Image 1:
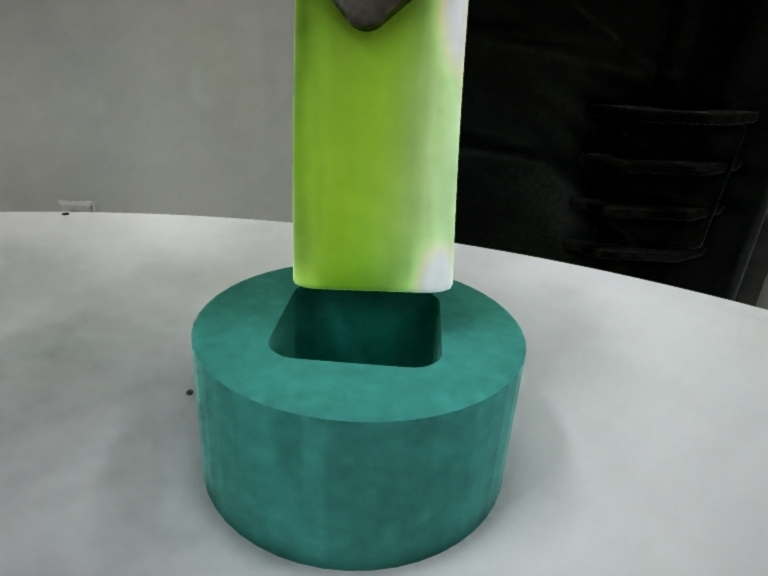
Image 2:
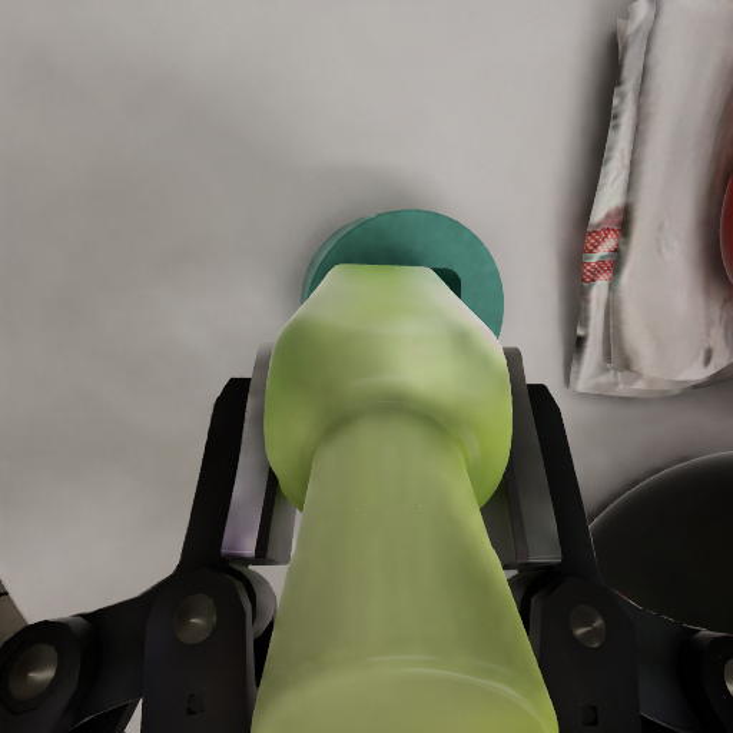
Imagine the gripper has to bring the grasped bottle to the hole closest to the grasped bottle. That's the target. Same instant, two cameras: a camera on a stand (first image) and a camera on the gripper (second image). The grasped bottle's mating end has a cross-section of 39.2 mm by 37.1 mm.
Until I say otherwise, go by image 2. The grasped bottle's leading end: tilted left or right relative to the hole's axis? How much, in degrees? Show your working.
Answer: Leading end at x=381, y=318
50 mm back along its center line: x=385, y=374
If it were straight, that would be at x=430, y=362
The difference has a component of 42.9 px left
At about 4.16 px/mm, that's 42.9 / 4.16 = 10.3 mm
Its tail end leans asin(10.3 / 50) = 12° that way, so its leading end points right
Answer: right, 12°
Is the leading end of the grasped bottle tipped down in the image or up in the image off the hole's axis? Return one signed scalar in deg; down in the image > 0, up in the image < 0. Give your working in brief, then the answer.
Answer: Leading end at x=381, y=318
50 mm back along its center line: x=385, y=374
If it were straight, that would be at x=430, y=362
The difference has a component of 10.5 px down in the image
At about 4.07 px/mm, that's 10.5 / 4.07 = 2.6 mm
Its tail end leans asin(2.6 / 50) = 3° that way, so its leading end points up in the image
Answer: -3
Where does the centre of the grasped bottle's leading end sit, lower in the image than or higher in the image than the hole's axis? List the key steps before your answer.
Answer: Leading end at x=381, y=318, hole at x=409, y=320
Gap along the axis ≈ 6.4 mm
Pushed straight in, it lands at x=377, y=314
Its miss has a component of 6.7 px up in the image
Scale that way ≈ 2.68 px/mm
Offset = 6.7 / 2.68 = 2.5 mm
Answer: higher
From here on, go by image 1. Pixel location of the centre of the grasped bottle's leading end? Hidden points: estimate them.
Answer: x=377, y=276
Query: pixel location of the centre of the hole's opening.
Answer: x=361, y=319
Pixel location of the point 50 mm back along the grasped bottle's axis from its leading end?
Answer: x=381, y=66
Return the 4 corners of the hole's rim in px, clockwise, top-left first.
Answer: x=299, y=280, x=438, y=291, x=444, y=371, x=260, y=355
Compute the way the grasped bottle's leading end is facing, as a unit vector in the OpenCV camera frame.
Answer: [-0.02, 0.98, 0.20]
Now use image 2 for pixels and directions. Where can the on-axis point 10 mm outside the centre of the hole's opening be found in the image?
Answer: x=417, y=326
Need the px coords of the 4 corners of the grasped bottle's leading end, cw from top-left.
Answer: x=324, y=262, x=442, y=266, x=432, y=369, x=326, y=365
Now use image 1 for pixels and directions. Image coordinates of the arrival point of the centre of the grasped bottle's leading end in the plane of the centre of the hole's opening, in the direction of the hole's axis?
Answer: x=376, y=299
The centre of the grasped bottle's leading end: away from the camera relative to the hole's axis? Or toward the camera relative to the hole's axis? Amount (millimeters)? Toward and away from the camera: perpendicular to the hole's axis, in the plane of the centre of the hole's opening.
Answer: away, 11.9 mm
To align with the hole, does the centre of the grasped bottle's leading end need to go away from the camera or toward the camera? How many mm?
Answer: toward, 11.9 mm
